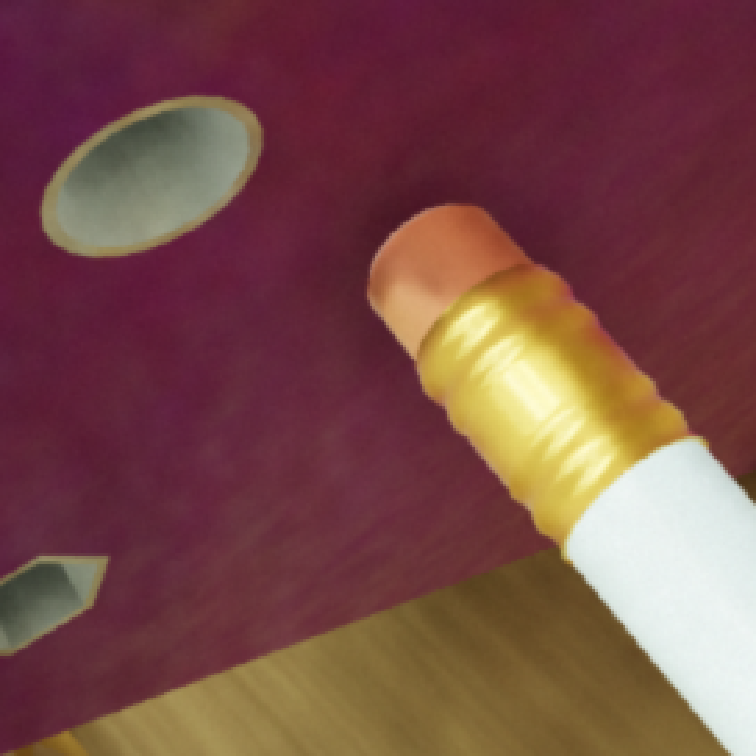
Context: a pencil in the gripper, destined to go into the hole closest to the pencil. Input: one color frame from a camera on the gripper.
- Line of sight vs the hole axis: 56°
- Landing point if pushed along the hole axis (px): (353, 149)
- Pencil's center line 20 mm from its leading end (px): (695, 570)
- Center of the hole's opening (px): (155, 178)

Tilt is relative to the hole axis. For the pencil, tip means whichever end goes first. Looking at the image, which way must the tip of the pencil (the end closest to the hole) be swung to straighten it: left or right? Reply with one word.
right

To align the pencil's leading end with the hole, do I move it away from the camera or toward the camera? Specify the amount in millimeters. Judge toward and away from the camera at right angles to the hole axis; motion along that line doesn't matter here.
Toward, 6.1 mm
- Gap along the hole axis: 6.2 mm
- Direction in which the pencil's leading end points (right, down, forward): [-0.65, -0.68, 0.33]
